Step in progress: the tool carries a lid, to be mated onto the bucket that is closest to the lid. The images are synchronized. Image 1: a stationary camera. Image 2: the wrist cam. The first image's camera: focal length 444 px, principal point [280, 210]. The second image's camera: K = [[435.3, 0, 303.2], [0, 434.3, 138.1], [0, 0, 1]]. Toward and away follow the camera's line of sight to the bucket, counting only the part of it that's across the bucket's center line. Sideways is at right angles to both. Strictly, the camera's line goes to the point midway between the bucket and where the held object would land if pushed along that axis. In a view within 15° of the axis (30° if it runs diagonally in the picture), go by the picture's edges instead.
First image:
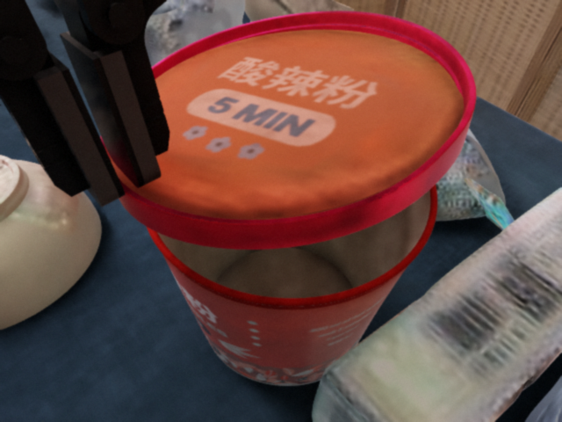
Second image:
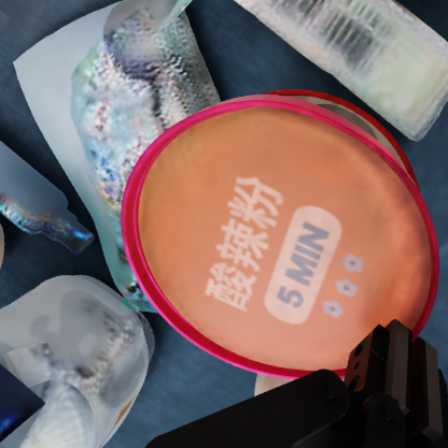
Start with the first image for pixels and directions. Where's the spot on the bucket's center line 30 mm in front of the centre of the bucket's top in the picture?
[292, 112]
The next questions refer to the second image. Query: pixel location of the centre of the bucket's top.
[297, 214]
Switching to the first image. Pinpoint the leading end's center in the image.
[282, 123]
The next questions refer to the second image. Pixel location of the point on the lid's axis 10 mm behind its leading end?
[272, 254]
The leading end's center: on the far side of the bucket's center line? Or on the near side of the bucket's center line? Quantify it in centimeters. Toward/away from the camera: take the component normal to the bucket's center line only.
far side, 0.48 cm
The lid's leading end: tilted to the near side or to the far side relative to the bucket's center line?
near side
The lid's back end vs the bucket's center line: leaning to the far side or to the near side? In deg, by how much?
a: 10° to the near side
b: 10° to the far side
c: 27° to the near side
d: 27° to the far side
b
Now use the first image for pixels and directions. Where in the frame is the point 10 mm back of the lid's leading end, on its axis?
[279, 97]
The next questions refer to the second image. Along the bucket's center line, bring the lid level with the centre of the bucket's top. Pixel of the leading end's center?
[290, 222]
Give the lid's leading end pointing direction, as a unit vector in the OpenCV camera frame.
[0.23, -0.30, 0.93]
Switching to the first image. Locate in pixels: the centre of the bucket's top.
[289, 176]
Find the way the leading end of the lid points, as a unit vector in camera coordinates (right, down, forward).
[0.12, 0.73, 0.68]
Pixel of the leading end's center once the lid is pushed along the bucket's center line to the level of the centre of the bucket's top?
[282, 169]
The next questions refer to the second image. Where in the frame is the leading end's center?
[280, 240]
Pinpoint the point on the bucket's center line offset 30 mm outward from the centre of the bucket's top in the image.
[283, 239]
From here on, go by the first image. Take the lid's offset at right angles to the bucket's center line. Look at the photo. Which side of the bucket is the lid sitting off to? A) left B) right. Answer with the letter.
A
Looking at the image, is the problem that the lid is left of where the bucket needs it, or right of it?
It's left of it.
